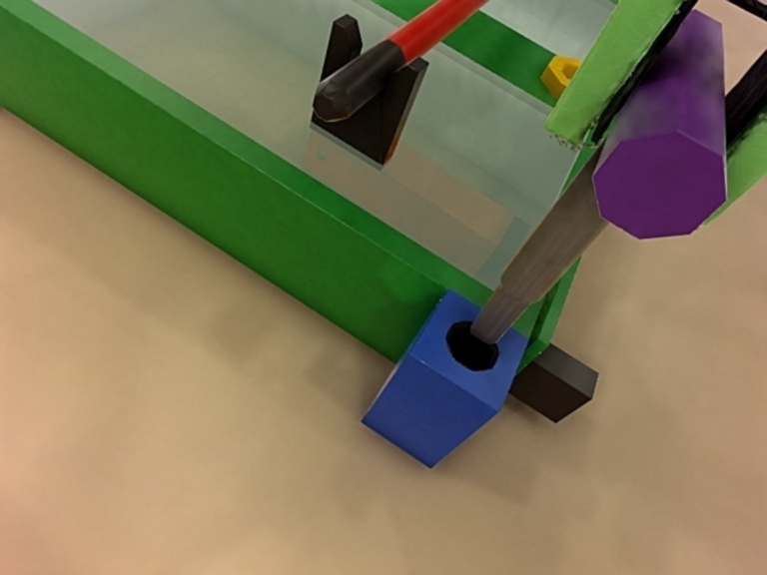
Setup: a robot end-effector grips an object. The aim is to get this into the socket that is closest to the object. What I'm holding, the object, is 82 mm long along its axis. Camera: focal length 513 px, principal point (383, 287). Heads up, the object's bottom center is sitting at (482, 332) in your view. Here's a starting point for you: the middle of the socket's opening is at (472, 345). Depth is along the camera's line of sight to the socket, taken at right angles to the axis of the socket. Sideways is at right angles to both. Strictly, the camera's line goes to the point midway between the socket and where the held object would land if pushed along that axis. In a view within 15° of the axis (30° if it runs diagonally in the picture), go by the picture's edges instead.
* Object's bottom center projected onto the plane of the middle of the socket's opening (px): (479, 335)
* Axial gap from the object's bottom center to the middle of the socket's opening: 1.8 mm
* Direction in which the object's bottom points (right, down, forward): [-0.31, 0.61, 0.73]
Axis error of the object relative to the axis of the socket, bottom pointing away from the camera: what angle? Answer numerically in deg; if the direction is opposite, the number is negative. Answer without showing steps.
-3.0
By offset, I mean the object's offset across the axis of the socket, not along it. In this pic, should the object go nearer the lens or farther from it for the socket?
Nearer
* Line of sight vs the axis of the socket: 40.3°
